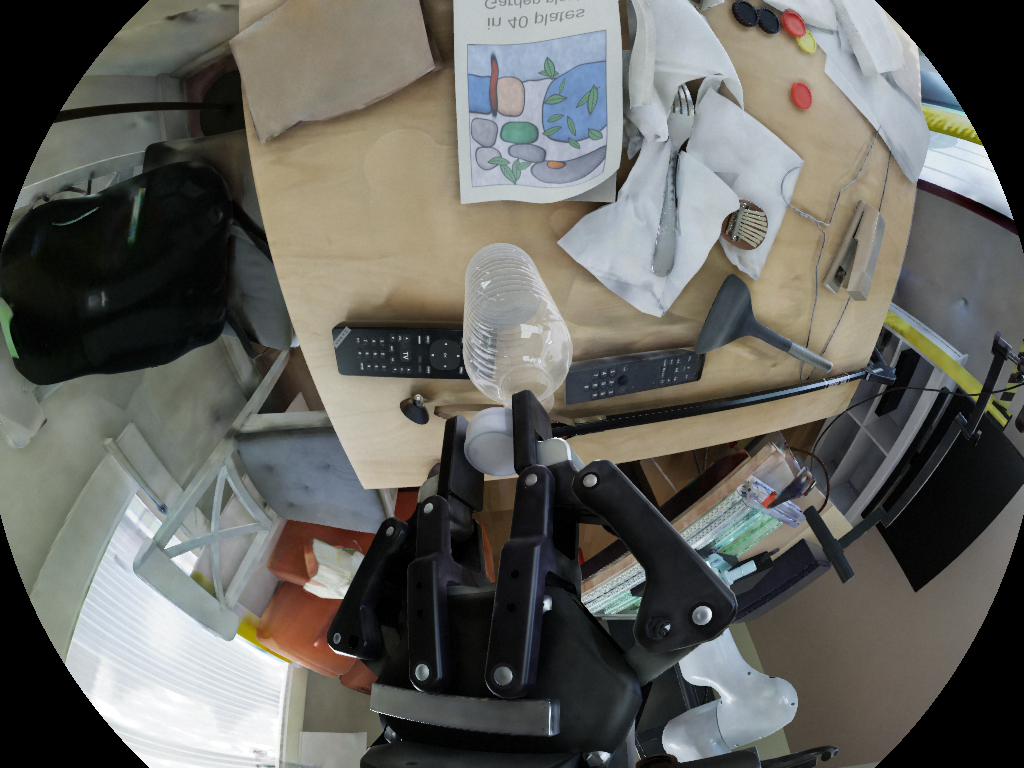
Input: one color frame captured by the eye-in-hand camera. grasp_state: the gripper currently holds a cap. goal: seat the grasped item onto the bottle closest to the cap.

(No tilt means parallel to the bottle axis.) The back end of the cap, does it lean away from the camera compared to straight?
No

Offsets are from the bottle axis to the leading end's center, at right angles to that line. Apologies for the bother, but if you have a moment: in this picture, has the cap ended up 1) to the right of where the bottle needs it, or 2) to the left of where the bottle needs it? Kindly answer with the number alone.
2

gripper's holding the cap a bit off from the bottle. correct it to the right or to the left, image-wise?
to the right

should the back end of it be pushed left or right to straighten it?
right

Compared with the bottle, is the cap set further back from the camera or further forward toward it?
Further forward
